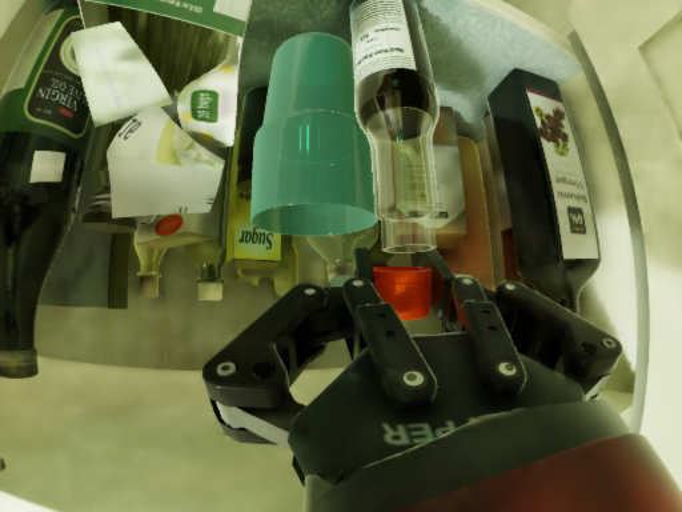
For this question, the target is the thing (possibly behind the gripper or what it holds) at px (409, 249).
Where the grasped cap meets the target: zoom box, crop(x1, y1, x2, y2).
crop(340, 230, 480, 370)
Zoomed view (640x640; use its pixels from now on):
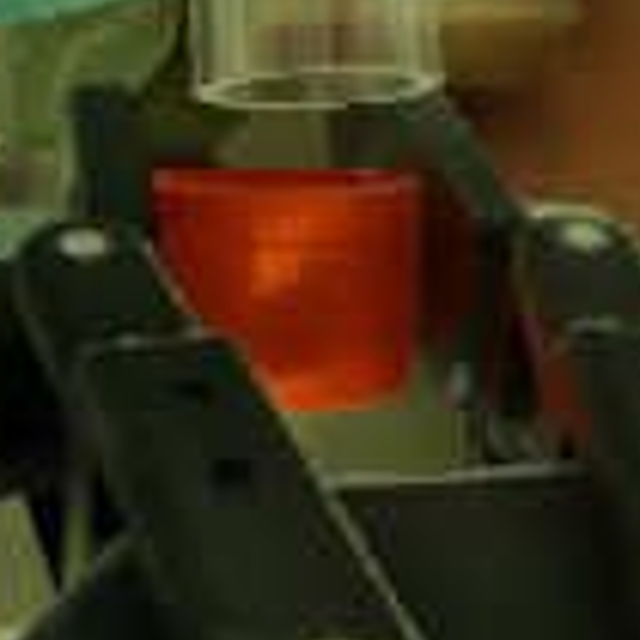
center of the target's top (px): (318, 89)
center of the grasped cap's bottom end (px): (272, 177)
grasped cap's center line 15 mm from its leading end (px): (270, 314)
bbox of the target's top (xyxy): [194, 67, 440, 108]
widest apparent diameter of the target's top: 246 px
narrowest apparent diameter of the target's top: 38 px
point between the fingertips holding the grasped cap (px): (249, 163)
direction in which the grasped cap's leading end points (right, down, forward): [0.00, -1.00, -0.04]
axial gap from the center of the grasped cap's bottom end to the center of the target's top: 8.5 mm
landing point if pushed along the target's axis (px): (269, 99)
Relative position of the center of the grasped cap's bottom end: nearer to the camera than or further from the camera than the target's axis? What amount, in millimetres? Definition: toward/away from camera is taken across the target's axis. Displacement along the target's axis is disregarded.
Can't tell exactly from this view: somewhere between 2.0 mm nearer and 15.0 mm further. I'd look again from closer, or from another side.
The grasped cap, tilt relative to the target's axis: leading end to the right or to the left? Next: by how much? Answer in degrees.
3 deg right
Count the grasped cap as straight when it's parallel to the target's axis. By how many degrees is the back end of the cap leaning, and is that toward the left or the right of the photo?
3°, toward the left.
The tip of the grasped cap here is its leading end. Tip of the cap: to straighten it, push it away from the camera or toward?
Away
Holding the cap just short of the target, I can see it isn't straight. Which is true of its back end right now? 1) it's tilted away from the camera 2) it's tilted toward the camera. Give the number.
1
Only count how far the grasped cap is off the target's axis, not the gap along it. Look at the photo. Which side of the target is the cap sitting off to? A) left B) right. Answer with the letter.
A
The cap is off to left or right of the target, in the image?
Left
